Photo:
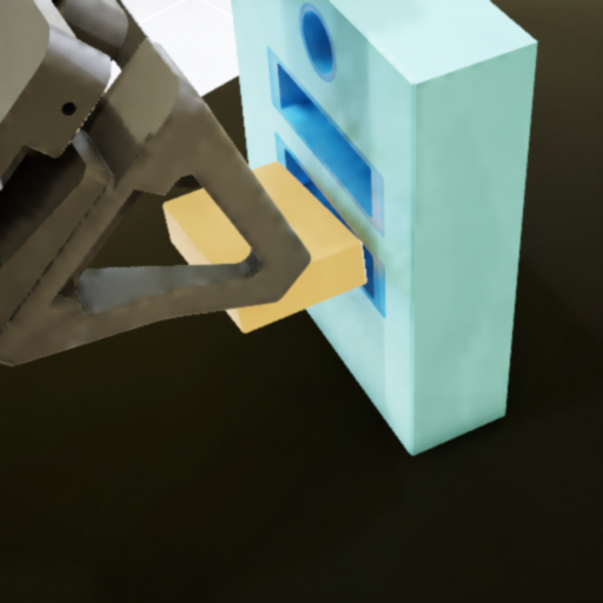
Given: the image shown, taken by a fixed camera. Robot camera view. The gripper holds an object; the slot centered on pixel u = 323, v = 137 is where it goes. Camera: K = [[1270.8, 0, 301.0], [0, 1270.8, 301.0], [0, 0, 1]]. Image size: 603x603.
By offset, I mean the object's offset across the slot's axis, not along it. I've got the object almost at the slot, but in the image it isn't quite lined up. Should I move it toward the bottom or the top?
top

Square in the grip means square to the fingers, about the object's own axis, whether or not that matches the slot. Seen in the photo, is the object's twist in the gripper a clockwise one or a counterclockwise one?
It's a counterclockwise twist.

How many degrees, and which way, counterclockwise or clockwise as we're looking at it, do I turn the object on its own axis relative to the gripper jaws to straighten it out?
8 degrees clockwise

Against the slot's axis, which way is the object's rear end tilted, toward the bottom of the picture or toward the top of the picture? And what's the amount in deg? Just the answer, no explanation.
1° down

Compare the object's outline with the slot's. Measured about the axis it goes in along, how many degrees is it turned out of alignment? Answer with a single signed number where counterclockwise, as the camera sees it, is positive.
+9 degrees

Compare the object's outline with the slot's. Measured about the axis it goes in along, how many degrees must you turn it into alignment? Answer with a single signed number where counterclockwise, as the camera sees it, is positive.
-9 degrees

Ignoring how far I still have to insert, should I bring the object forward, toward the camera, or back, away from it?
I should bring it forward.

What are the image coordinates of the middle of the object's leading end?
[321, 218]

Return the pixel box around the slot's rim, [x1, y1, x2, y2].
[276, 61, 372, 219]

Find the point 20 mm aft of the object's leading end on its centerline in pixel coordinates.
[251, 246]

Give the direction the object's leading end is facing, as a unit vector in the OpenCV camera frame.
[0.89, -0.36, 0.28]

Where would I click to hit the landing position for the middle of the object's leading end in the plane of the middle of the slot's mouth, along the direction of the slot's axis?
[334, 213]

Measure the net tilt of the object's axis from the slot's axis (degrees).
1

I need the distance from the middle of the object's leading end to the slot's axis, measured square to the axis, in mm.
22.2
